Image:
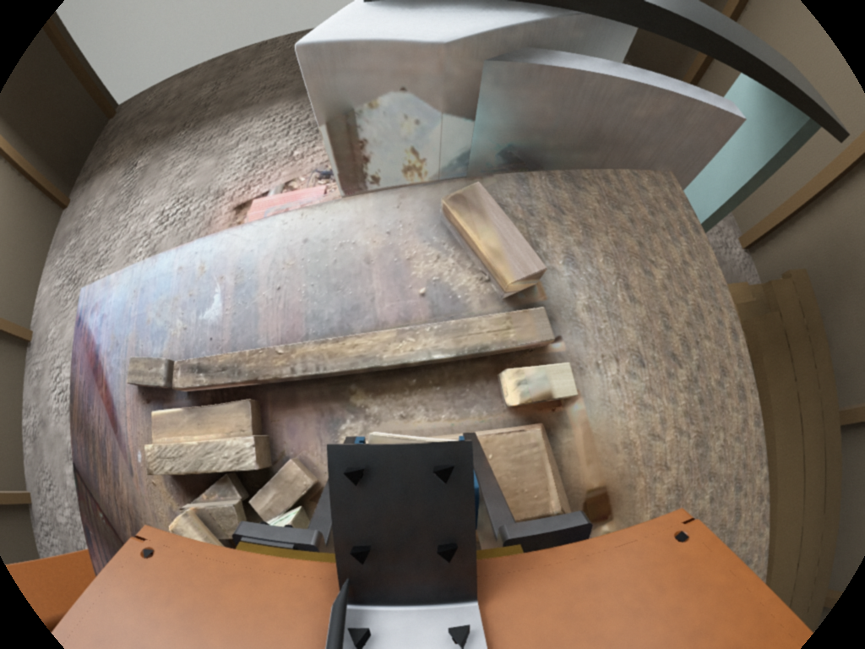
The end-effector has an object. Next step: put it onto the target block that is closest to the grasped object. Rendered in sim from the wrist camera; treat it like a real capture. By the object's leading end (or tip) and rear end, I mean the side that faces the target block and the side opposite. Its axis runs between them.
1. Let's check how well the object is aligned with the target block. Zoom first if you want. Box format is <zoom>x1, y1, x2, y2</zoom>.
<zoom>140, 180, 580, 620</zoom>
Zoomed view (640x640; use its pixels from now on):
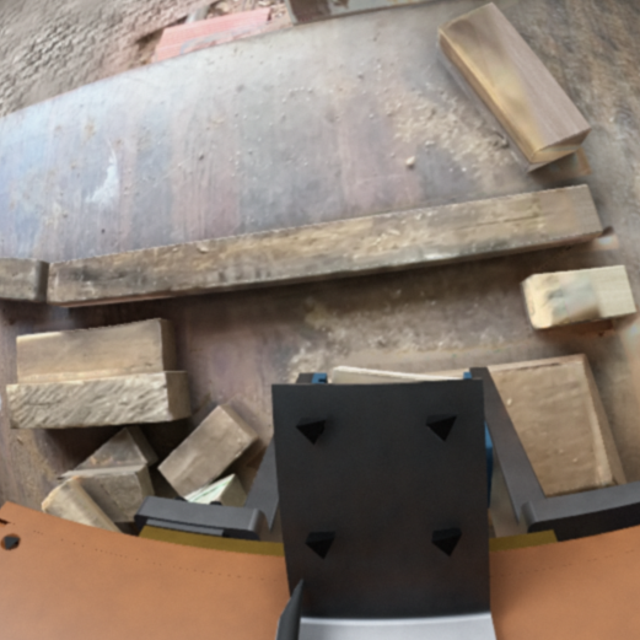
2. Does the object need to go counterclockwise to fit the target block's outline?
Yes
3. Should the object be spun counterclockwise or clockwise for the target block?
Counterclockwise
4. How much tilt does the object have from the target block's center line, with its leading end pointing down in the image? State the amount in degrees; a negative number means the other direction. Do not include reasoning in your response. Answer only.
-1
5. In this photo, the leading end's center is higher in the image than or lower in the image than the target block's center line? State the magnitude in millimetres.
18 mm higher
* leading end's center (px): (398, 406)
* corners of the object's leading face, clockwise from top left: (339, 365), (463, 378), (457, 445), (332, 433)
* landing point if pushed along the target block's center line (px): (399, 402)
